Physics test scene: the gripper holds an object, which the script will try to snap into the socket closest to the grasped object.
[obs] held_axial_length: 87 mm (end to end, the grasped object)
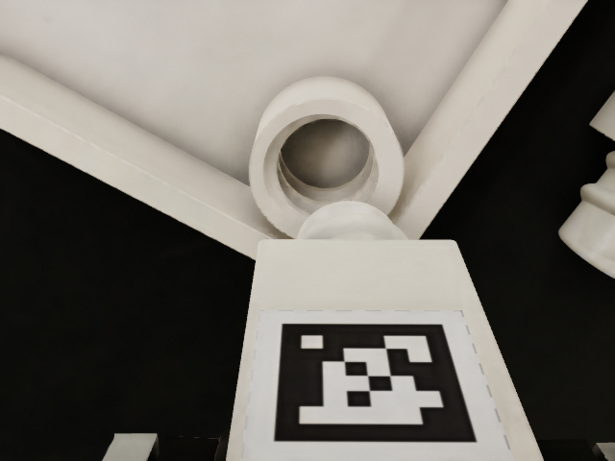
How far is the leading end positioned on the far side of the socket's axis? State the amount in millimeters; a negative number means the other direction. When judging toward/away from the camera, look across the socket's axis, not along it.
11.4
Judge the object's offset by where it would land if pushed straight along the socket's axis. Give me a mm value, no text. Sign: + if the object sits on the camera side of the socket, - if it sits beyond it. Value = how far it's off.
-11.4
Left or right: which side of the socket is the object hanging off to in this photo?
right
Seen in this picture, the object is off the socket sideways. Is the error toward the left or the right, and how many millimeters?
Toward the right, 3.3 mm
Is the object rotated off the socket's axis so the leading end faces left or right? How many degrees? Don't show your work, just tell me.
1 degree right
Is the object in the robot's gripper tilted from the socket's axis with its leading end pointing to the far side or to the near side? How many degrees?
4 degrees to the near side
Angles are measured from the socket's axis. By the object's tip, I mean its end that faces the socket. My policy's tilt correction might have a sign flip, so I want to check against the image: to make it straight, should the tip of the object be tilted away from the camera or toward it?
The tip should be tilted away from the camera.
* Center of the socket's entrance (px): (322, 170)
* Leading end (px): (347, 244)
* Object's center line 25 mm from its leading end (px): (354, 318)
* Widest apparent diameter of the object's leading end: 103 px
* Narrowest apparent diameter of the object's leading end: 90 px
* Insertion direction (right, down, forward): [0.00, -0.39, 0.92]
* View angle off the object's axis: 29 degrees
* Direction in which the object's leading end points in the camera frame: [0.01, -0.46, 0.89]
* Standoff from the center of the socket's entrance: 13.4 mm
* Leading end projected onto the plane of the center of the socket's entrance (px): (343, 219)
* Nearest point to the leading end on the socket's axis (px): (324, 192)
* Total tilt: 4 degrees
